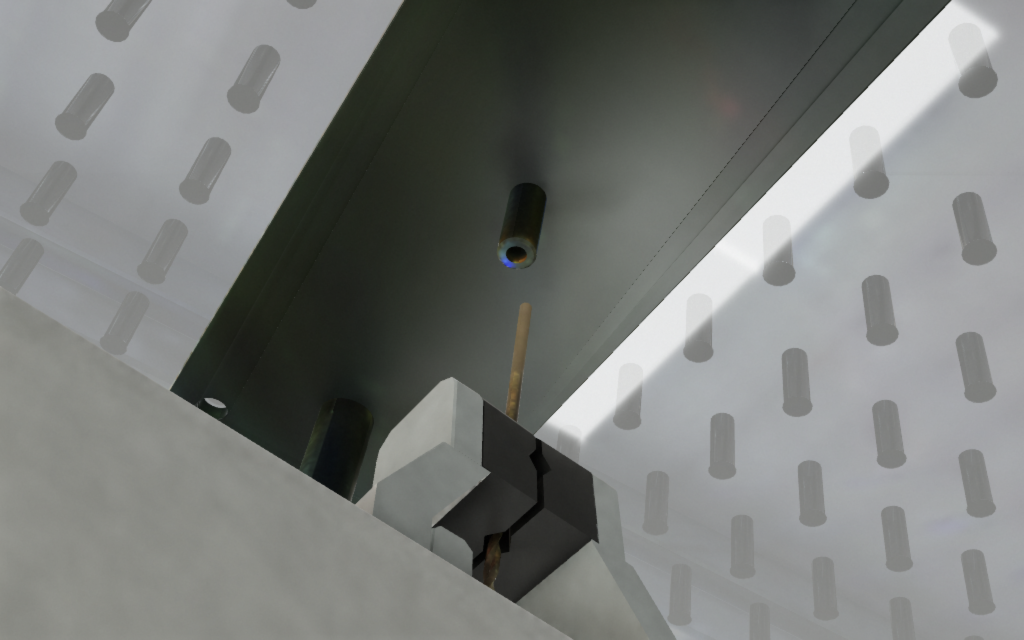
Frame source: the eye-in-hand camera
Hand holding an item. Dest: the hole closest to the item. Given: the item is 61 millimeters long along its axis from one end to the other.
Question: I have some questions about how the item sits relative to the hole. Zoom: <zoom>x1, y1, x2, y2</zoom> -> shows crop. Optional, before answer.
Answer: <zoom>380, 220, 630, 470</zoom>
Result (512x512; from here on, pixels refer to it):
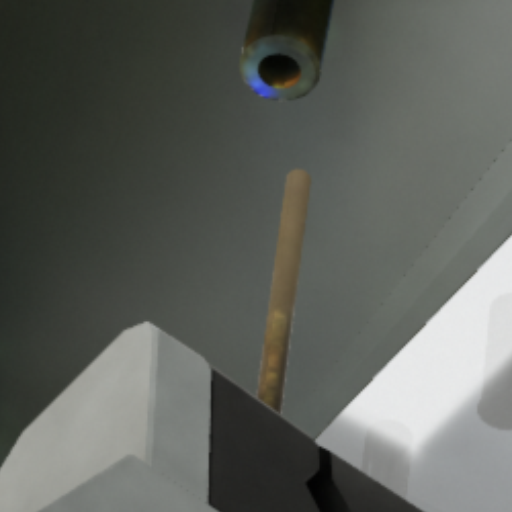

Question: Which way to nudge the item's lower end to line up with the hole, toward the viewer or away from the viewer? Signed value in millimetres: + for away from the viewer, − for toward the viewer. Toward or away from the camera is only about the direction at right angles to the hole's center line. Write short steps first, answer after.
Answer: Leading end at (298, 177), hole at (279, 71)
Gap along the axis ≈ 10.3 mm
Pushed straight in, it lands at (313, 96)
Its miss has a component of 18.7 px away from the viewer
Scale that way ≈ 9.3 px/mm
Offset = 18.7 / 9.3 = 2.0 mm
So: -2.0

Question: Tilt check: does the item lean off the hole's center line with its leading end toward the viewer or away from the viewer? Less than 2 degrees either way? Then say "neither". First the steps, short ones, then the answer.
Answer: Leading end at (298, 177)
20 mm back along its center line: (277, 341)
If it were straight, that would be at (266, 351)
The difference has a component of 11.2 px toward the viewer
At about 9.46 px/mm, that's 11.2 / 9.46 = 1.2 mm
Its tail end leans asin(1.2 / 20) = 3° that way, so its leading end points away from the viewer
So: Away

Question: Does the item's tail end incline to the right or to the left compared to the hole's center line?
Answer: Right
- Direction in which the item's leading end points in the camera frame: [0.09, -0.62, 0.78]
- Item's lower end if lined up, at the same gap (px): (263, 151)
